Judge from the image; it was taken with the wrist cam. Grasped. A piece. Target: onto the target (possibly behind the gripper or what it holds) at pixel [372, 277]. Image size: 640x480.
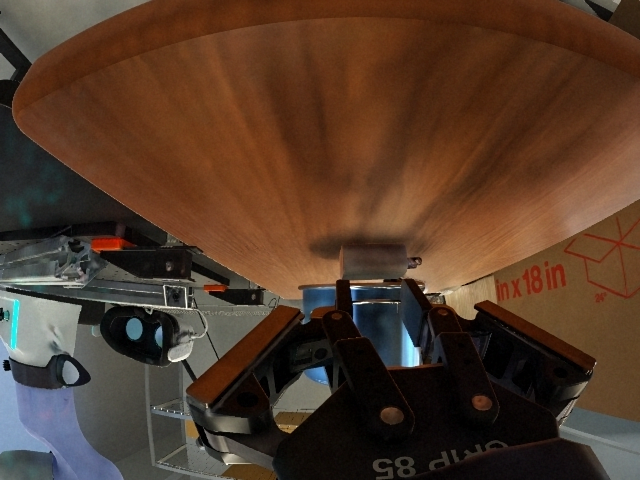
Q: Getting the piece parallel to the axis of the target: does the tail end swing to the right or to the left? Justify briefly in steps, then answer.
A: Leading end at (361,285)
30 mm back along its center line: (361,324)
If it were straight, that would be at (363,324)
The difference has a component of 1.4 px to the left
At about 1.32 px/mm, that's 1.4 / 1.32 = 1.1 mm
Its tail end leans asin(1.1 / 30) = 2° that way, so its leading end points to the right
=> right

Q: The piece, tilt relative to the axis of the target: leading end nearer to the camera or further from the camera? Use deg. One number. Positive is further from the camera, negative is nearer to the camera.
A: -6
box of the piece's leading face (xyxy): [298, 281, 425, 287]
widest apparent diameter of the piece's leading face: 127 px
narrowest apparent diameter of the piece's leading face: 5 px
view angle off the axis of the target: 81°
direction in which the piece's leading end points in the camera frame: [0.00, -0.98, 0.19]
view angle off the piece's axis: 88°
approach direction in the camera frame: [-0.02, -0.96, 0.29]
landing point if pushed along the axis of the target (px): (361,278)
